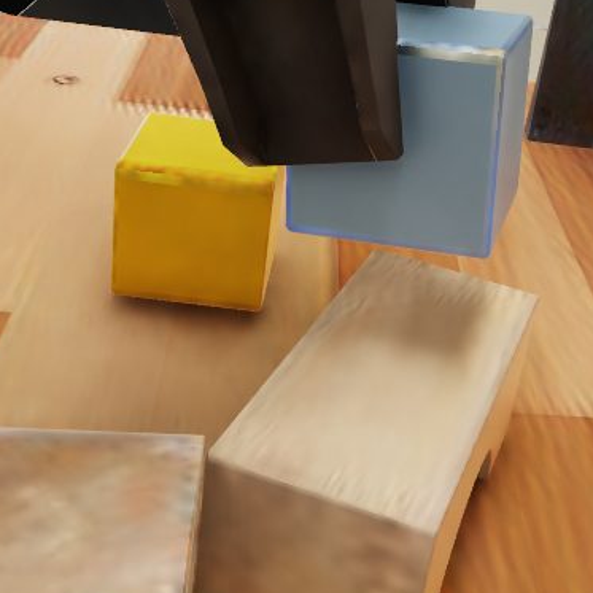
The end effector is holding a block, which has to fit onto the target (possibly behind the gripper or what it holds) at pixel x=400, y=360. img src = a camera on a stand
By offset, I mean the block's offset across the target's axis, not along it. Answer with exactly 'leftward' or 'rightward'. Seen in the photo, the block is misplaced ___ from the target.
leftward

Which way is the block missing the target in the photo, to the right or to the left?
It's missing it to the left.

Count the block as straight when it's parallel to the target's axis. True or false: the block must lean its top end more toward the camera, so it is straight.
True

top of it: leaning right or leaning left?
left

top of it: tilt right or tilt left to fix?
right

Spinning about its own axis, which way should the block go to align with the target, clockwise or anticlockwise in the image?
It should go clockwise.

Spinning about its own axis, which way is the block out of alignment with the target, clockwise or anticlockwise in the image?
It's out anticlockwise.

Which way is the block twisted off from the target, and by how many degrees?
Counterclockwise, 4°

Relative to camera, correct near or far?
Near
